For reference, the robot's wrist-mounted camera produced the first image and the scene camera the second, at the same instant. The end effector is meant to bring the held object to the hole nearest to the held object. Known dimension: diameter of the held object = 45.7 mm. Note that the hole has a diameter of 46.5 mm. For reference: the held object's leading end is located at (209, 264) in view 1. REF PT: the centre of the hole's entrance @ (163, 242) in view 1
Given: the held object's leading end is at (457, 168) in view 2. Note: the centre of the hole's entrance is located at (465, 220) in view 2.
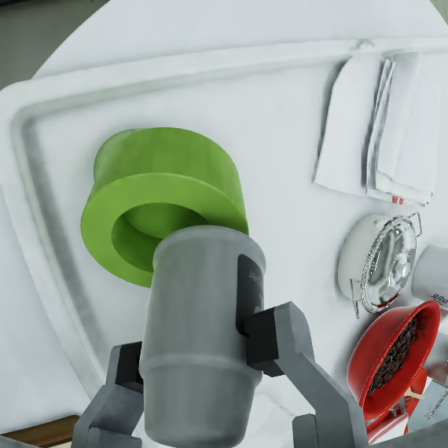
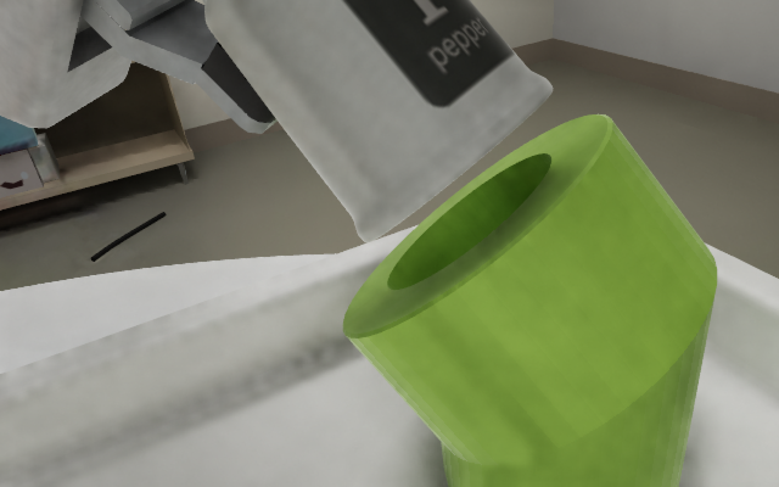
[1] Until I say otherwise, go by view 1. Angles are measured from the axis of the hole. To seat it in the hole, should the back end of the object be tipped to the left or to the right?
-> right
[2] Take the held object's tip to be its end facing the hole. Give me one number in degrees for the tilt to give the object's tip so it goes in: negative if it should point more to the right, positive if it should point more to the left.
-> +4.9°
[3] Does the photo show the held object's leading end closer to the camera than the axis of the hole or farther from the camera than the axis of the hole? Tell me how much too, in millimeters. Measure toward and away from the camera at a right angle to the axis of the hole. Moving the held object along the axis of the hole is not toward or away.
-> closer, 2 mm
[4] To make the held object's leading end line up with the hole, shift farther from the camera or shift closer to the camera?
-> farther
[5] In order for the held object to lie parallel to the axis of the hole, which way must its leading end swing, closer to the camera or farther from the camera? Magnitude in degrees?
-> closer, 1.1°
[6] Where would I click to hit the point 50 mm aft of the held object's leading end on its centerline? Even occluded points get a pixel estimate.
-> (199, 379)
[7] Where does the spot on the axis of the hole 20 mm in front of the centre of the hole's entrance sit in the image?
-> (160, 278)
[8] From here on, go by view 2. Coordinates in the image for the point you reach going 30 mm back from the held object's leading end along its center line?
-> (357, 45)
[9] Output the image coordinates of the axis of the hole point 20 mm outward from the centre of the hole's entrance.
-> (409, 152)
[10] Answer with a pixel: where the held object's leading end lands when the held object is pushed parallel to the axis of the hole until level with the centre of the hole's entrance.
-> (498, 219)
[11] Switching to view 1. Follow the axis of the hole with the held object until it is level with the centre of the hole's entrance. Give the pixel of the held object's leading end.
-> (208, 241)
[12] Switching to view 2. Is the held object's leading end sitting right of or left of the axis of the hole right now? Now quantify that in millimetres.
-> right, 5 mm
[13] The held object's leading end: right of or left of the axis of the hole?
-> right
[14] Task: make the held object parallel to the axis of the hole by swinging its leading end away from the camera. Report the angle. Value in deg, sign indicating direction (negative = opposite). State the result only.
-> 5.0
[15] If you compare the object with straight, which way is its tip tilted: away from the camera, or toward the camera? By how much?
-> Toward the camera, 5.0 degrees
